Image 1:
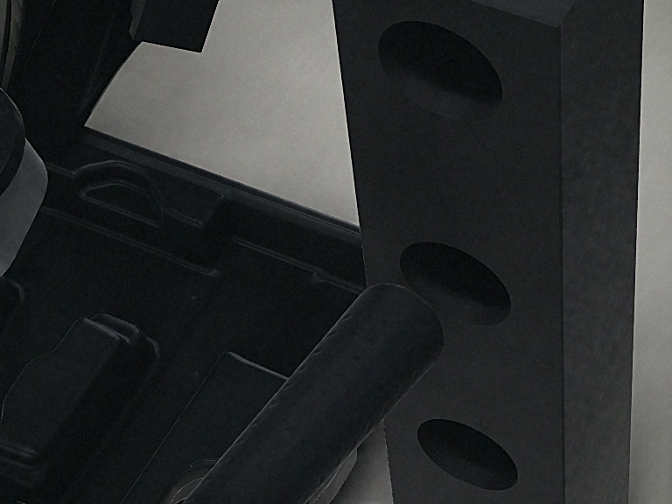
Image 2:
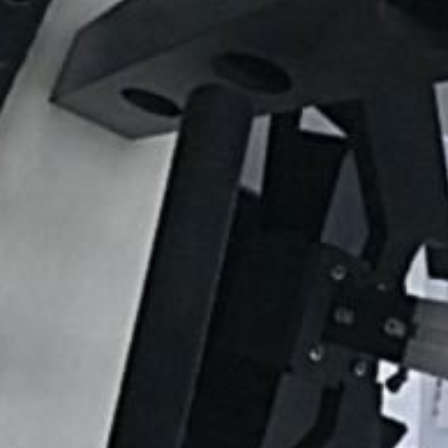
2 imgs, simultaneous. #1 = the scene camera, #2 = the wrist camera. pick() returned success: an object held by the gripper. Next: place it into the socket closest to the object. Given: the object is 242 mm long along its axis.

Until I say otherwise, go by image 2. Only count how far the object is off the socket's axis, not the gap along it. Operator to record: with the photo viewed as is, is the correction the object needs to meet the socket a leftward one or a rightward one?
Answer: Rightward
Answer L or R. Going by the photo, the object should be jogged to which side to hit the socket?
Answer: R
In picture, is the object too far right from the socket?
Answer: No
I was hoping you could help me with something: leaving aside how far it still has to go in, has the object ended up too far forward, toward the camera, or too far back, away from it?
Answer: forward
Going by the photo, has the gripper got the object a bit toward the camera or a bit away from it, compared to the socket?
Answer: A bit toward the camera, 2.0 mm.
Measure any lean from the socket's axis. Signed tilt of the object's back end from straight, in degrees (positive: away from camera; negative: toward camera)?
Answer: -14°
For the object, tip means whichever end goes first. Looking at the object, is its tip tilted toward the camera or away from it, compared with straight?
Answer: away
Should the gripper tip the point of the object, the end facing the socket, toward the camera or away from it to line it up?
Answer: Toward the camera
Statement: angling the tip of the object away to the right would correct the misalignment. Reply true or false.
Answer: true
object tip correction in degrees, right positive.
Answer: 5
